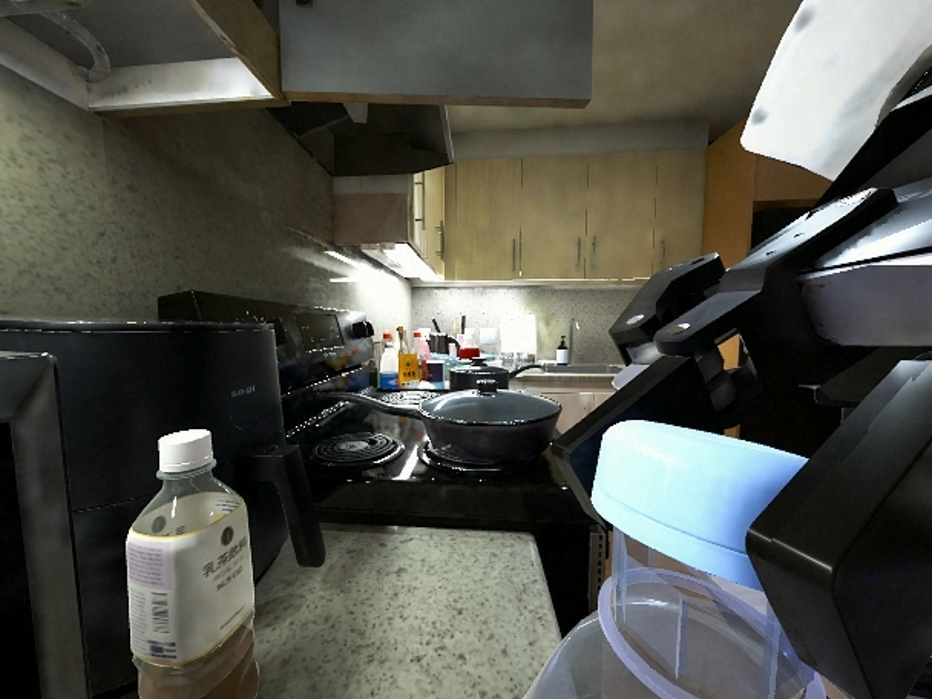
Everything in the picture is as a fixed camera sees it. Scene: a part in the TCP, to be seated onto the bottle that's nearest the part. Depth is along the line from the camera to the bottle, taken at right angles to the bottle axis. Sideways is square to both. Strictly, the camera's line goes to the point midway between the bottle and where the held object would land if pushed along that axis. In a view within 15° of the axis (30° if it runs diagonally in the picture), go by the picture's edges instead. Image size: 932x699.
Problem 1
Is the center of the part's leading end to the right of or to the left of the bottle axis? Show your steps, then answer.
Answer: Bottom at (694, 533), bottle at (700, 553)
Gap along the axis ≈ 3.1 mm
Pushed straight on, it lands at (693, 550)
Its miss has a component of 6.8 px to the left
Scale that way ≈ 7.75 px/mm
Offset = 6.8 / 7.75 = 0.9 mm
Answer: left
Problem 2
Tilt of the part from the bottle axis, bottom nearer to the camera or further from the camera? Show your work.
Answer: Bottom at (694, 533)
10 mm back along its center line: (703, 474)
If it were straight, that would be at (697, 475)
The difference has a component of 4.2 px further from the camera
At about 2.09 px/mm, that's 4.2 / 2.09 = 2.0 mm
Its top leans asin(2.0 / 10) = 12° that way, so its bottom points nearer to the camera
Answer: nearer
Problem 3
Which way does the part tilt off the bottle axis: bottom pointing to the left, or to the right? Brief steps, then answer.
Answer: Bottom at (694, 533)
10 mm back along its center line: (703, 474)
If it were straight, that would be at (697, 475)
The difference has a component of 6.4 px to the right
At about 7.6 px/mm, that's 6.4 / 7.6 = 0.8 mm
Its top leans asin(0.8 / 10) = 5° that way, so its bottom points to the left
Answer: left
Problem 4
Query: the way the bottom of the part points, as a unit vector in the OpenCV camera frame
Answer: [-0.18, 0.98, -0.03]
